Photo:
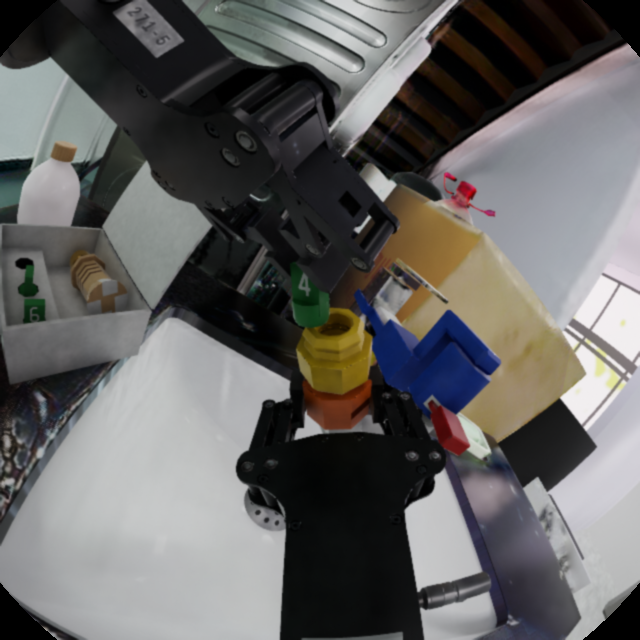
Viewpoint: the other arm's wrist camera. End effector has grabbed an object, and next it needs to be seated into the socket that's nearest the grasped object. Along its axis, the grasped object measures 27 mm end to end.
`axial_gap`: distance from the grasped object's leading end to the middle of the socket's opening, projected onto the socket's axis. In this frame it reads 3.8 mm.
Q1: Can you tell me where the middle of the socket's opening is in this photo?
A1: (333, 322)
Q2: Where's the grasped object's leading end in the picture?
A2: (312, 320)
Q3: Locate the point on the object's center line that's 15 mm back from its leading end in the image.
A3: (310, 290)
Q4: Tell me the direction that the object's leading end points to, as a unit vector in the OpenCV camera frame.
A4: [0.04, 0.90, 0.44]
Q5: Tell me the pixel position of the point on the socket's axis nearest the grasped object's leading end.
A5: (332, 316)
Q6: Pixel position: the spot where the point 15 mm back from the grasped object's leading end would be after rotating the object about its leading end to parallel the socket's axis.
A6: (308, 292)
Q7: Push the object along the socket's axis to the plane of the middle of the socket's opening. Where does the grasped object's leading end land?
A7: (312, 327)
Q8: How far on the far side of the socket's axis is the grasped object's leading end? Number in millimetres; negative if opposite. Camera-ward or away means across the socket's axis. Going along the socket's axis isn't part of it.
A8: -1.8
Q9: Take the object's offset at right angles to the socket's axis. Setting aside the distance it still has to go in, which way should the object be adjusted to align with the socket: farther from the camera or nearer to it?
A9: Farther
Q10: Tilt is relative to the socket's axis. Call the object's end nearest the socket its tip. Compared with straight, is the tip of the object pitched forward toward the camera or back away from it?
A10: The tip is pitched forward toward the camera.
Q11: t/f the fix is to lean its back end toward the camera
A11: true
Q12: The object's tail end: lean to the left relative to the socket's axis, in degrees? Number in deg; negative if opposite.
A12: -3
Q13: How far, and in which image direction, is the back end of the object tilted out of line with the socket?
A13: 3° to the right
